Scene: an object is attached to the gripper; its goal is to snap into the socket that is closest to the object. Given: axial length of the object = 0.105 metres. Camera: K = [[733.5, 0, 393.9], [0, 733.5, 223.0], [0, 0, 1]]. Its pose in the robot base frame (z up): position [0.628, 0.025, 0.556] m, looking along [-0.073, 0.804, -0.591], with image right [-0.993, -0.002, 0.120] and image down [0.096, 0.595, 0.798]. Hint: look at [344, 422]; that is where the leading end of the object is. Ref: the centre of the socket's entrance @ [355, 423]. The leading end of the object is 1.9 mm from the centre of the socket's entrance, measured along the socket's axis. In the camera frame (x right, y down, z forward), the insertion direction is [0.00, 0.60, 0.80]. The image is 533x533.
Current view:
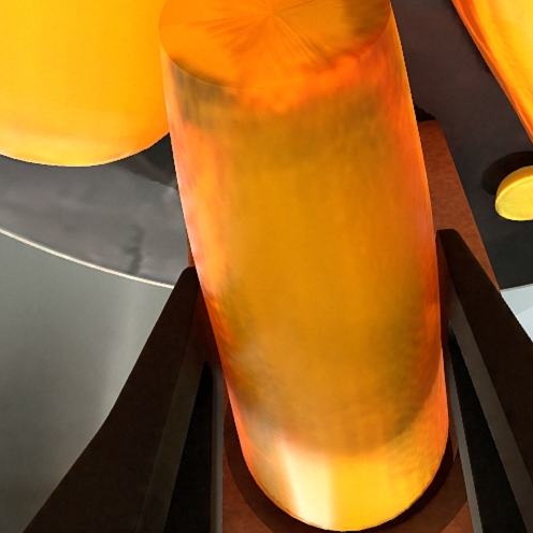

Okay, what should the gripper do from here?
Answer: Move the object 2.4 mm right. Then push it straight in.
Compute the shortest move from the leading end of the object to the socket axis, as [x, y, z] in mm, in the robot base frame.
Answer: [-2.4, 0.0, -0.2]
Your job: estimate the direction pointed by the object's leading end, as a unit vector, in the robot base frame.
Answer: [-0.01, 1.00, 0.03]
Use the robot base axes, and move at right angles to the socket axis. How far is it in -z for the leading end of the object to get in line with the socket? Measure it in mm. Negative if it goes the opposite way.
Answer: 0.2
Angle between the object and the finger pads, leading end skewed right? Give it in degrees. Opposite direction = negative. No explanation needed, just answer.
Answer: 1
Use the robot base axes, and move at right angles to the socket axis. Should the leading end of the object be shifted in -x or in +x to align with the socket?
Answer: -x
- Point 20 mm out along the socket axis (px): [351, 385]
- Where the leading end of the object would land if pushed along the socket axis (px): [344, 425]
